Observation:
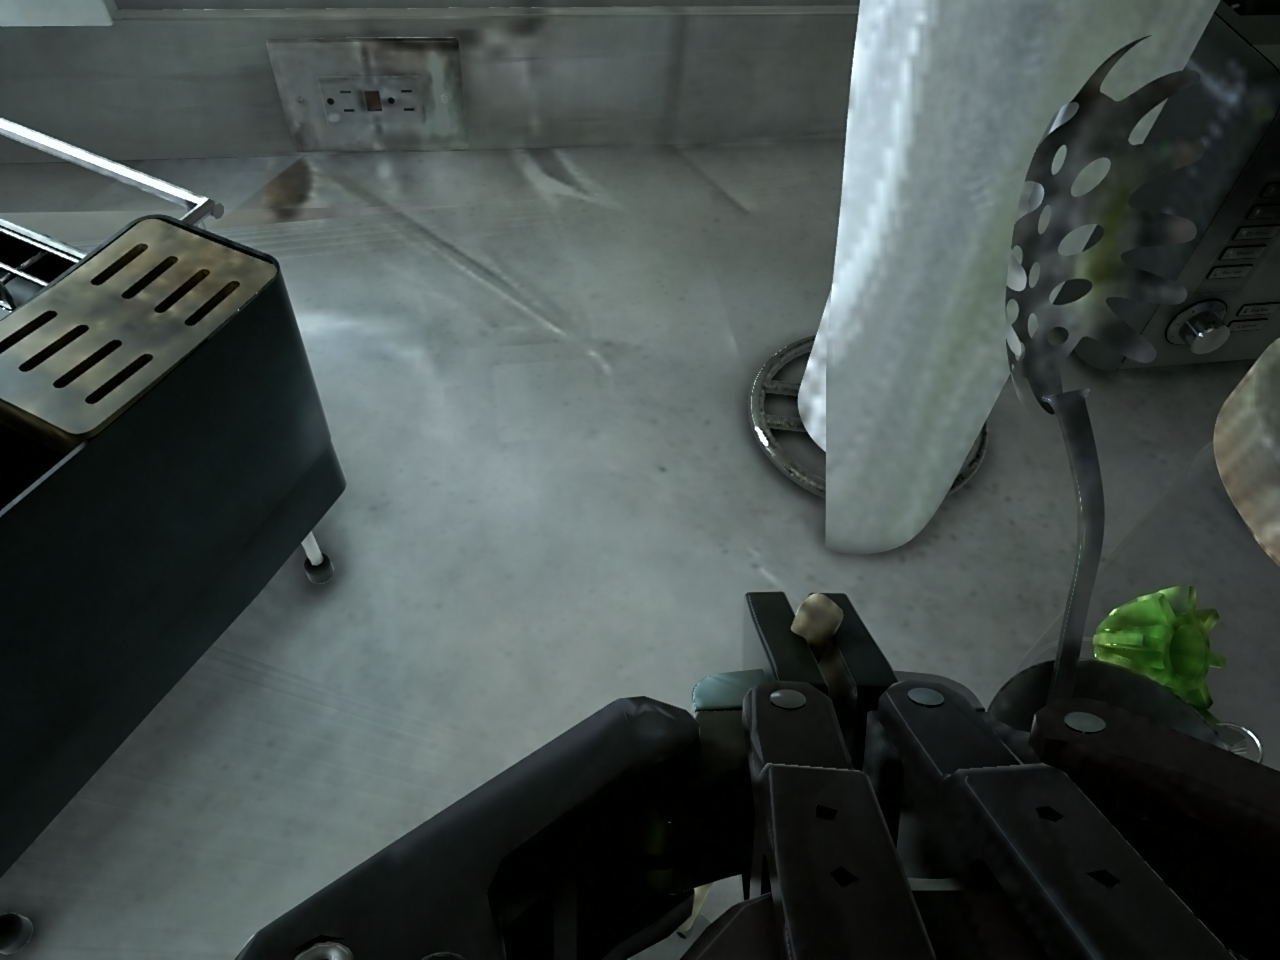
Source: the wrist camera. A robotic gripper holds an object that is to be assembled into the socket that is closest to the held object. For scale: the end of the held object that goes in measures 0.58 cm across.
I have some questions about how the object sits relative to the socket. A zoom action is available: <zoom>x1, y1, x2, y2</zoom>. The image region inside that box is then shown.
<zoom>620, 860, 720, 960</zoom>
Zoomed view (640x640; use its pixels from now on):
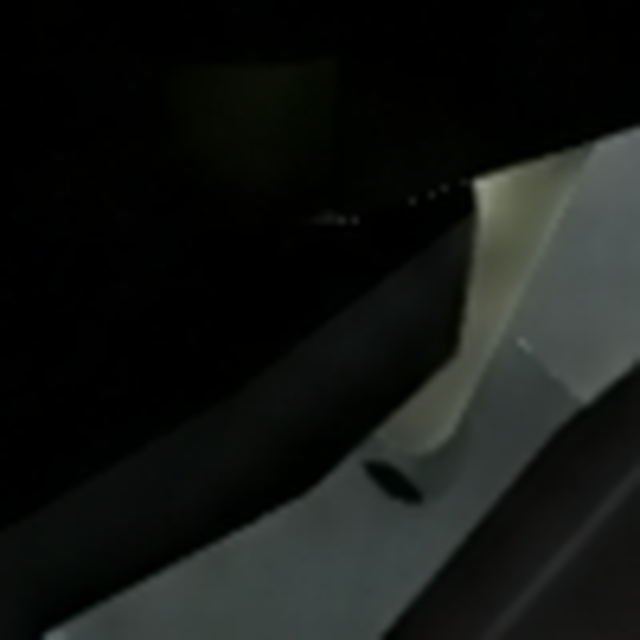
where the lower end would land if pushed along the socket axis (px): (400, 424)
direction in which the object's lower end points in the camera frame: [-0.05, 0.60, 0.80]
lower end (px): (410, 403)
